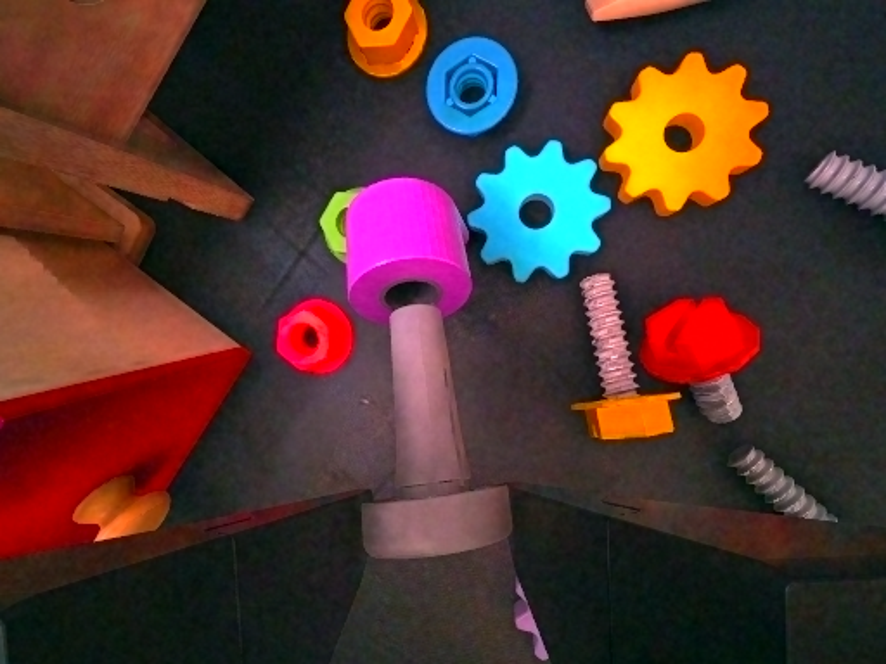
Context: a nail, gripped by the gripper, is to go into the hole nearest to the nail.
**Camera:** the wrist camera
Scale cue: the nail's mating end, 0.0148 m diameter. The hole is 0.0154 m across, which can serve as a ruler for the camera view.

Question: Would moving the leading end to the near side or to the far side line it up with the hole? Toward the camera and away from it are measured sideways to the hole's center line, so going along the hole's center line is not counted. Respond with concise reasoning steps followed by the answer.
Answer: Leading end at (415,315), hole at (411,296)
Gap along the axis ≈ 7.2 mm
Pushed straight in, it lands at (412,293)
Its miss has a component of 3.4 px to the near side
Scale that way ≈ 1.91 px/mm
Offset = 3.4 / 1.91 = 1.8 mm
Answer: far side

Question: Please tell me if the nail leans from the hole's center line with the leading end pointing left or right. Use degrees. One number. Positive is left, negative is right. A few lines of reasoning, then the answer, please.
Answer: Leading end at (415,315)
50 mm back along its center line: (437,516)
If it were straight, that would be at (440,516)
The difference has a component of 3.4 px left
At about 4.58 px/mm, that's 3.4 / 4.58 = 0.7 mm
Its rear end leans asin(0.7 / 50) = 1° that way, so its leading end points right
Answer: -1

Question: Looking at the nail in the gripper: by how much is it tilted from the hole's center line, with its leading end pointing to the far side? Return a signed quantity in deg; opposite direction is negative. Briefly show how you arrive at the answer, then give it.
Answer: If it were straight, the nail would be seen about 60° from end-on
It's seen about 65° from end-on
Its rear end leans 65 - 60 = 5° to the far side, so its leading end points to the near side
Answer: -5
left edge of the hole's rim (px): (384,299)
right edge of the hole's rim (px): (438,293)
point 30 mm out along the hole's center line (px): (423,397)
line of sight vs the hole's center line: 57°
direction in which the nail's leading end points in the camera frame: [-0.12, -0.92, 0.37]
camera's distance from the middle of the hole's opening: 10.7 cm
